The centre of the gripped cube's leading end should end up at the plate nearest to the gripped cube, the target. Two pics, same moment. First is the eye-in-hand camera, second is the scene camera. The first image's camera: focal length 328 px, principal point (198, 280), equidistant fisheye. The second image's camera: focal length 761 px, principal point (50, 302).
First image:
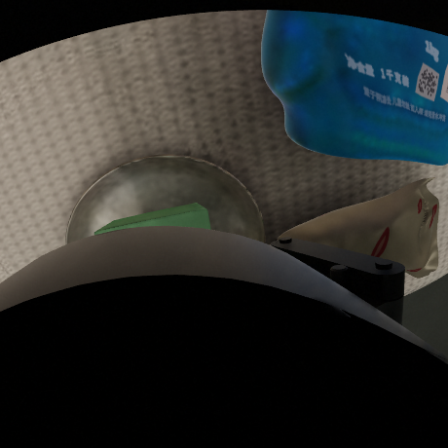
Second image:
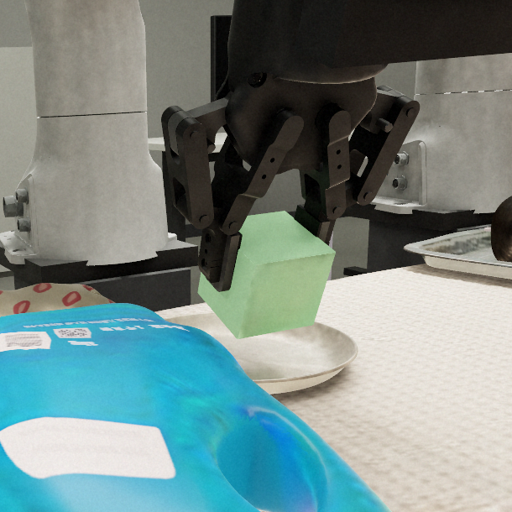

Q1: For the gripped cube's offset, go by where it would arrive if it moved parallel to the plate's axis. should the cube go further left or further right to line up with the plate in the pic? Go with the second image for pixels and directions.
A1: further left
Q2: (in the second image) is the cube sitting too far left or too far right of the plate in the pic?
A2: too far right
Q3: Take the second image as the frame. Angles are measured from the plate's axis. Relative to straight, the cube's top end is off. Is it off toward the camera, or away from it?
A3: toward
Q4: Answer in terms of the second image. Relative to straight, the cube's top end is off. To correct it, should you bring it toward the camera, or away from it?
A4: away
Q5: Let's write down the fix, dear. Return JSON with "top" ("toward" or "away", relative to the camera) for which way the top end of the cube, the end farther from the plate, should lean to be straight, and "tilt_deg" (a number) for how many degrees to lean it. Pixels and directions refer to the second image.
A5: {"top": "away", "tilt_deg": 18}
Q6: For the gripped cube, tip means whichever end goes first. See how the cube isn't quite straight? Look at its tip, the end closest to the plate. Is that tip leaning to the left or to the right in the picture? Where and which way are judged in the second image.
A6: Left
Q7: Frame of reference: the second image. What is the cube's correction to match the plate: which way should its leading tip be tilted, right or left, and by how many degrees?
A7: Right, 9 degrees
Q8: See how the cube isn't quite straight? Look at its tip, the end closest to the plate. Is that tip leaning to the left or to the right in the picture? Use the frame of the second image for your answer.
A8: Left
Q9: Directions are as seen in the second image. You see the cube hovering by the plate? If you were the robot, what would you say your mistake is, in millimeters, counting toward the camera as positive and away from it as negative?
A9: +16.3 mm
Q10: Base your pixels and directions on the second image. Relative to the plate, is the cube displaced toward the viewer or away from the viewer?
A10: Toward the viewer
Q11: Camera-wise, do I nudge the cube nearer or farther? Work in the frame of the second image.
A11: farther
